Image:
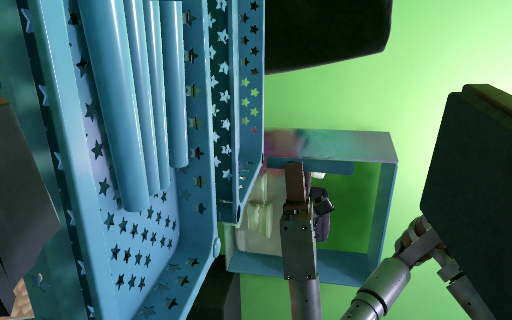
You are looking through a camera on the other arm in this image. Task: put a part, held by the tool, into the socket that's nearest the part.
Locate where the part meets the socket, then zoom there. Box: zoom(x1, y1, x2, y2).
zoom(220, 110, 320, 210)
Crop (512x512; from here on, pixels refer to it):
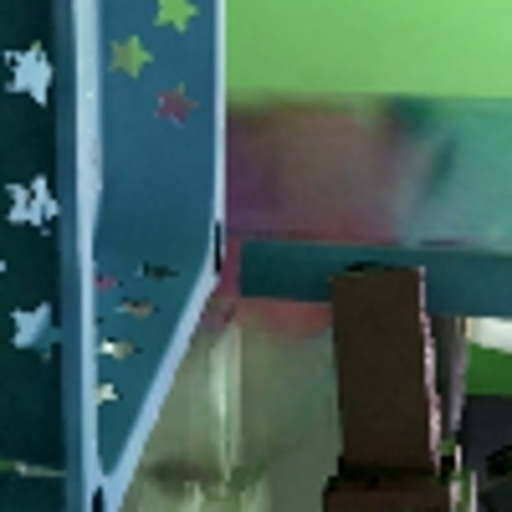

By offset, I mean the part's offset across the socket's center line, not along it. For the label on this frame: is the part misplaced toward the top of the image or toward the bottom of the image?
Bottom

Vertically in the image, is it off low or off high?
Low
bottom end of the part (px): (239, 267)
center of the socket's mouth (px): (217, 247)
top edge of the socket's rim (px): (220, 215)
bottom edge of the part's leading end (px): (237, 296)
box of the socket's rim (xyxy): [212, 215, 222, 280]
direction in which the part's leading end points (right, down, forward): [-0.99, -0.07, 0.15]
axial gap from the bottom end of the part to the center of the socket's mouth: 4.8 mm
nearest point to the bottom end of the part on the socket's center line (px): (234, 249)
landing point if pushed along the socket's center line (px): (223, 266)
